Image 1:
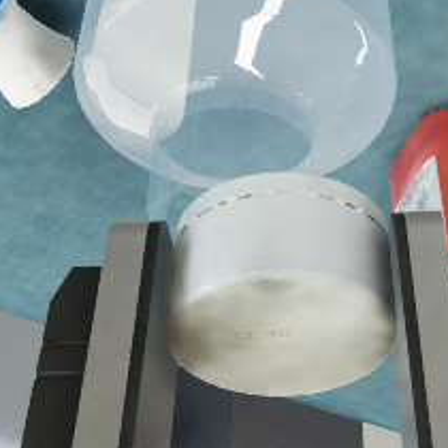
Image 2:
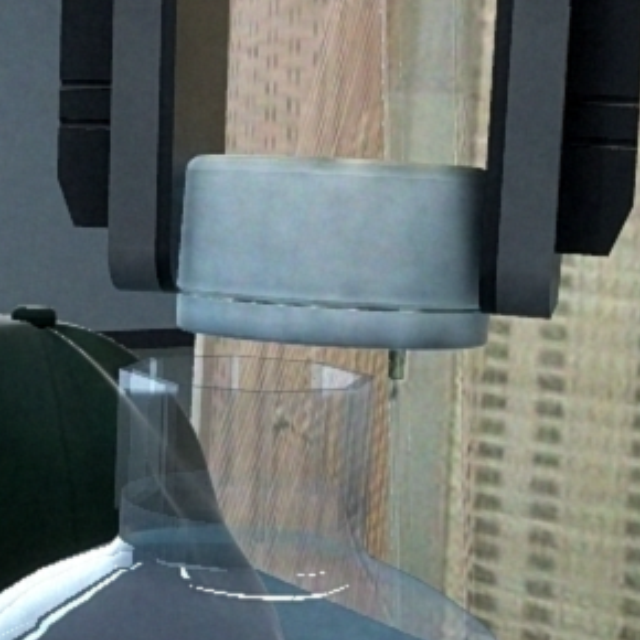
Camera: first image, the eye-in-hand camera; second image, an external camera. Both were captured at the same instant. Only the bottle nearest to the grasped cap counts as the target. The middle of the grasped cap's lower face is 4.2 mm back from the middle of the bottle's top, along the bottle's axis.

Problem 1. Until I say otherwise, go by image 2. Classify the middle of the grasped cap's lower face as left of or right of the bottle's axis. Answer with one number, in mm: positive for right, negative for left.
8.1
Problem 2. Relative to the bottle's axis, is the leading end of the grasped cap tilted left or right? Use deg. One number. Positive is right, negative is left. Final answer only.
0
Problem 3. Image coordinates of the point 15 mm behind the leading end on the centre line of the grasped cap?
[337, 188]
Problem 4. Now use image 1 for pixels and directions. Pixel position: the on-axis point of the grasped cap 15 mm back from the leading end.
[282, 328]
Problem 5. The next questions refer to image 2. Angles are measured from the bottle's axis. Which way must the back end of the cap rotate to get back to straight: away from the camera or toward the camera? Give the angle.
Toward the camera, 3°
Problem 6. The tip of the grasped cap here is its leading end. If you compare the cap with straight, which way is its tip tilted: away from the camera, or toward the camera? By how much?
Toward the camera, 3 degrees
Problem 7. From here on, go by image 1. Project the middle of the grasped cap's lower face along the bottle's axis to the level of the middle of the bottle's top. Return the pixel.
[283, 215]
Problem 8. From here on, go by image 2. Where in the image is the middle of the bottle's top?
[249, 372]
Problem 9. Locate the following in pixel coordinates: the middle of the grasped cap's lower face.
[330, 335]
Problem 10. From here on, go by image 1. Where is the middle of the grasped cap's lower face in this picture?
[283, 239]
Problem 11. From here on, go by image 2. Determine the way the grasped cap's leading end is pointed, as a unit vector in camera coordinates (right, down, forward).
[-0.05, 1.00, 0.00]
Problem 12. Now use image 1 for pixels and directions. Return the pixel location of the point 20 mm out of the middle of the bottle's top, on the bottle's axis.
[226, 344]
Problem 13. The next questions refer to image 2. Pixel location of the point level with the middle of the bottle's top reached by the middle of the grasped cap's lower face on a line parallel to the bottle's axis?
[328, 376]
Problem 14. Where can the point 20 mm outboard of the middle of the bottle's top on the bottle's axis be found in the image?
[257, 178]
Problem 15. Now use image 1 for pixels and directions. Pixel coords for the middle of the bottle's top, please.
[232, 224]
